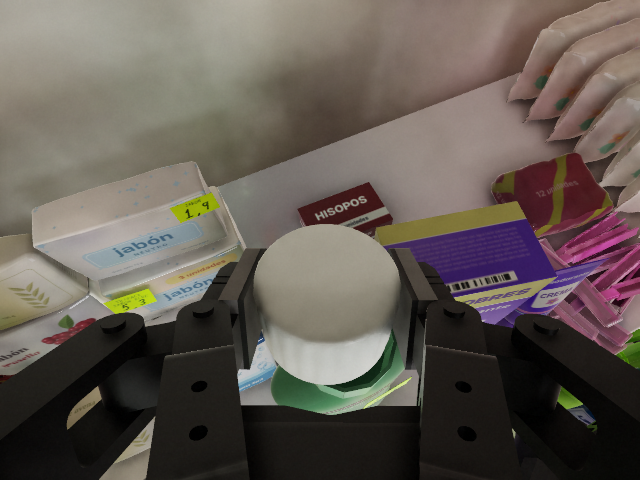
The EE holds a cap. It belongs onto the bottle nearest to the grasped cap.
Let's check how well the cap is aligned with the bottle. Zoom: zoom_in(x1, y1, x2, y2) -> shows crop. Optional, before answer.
zoom_in(200, 160, 460, 420)
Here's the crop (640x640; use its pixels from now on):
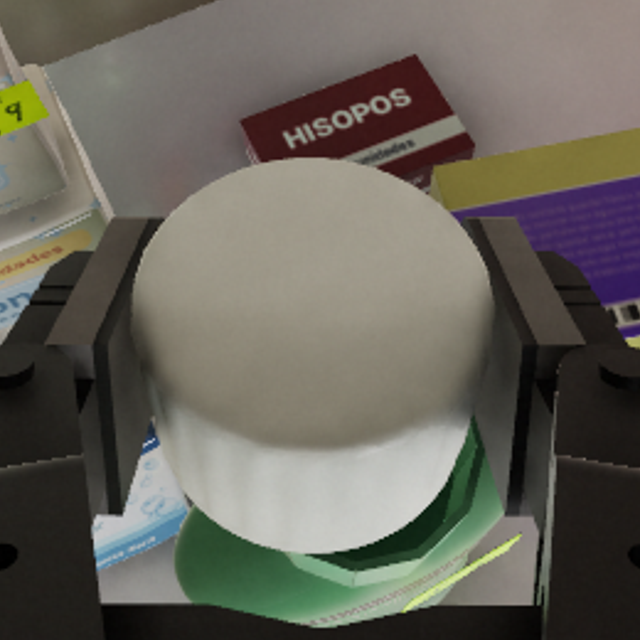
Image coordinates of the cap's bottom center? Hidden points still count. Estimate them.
[310, 406]
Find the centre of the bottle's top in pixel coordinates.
[360, 440]
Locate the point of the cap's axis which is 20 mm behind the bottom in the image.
[313, 341]
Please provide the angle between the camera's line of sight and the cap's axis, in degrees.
23.5
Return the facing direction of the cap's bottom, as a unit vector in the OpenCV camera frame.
[0.00, 0.59, 0.81]
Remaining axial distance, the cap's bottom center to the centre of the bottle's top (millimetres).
Unclear from nearly end-on: roughly 3 to 18 mm. A side view would help.
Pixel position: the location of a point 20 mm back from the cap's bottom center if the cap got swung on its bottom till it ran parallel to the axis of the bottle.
[307, 365]
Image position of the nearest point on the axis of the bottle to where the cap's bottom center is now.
[362, 424]
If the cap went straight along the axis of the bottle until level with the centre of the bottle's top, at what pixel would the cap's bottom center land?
[312, 422]
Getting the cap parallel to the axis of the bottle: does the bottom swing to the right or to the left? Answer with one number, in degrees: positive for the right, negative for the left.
+2.1
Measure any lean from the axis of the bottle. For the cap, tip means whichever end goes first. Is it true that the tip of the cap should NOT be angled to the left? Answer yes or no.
yes
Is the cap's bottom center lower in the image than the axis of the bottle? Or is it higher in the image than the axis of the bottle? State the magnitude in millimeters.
2.7 mm higher
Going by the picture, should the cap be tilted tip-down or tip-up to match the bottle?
tip-up
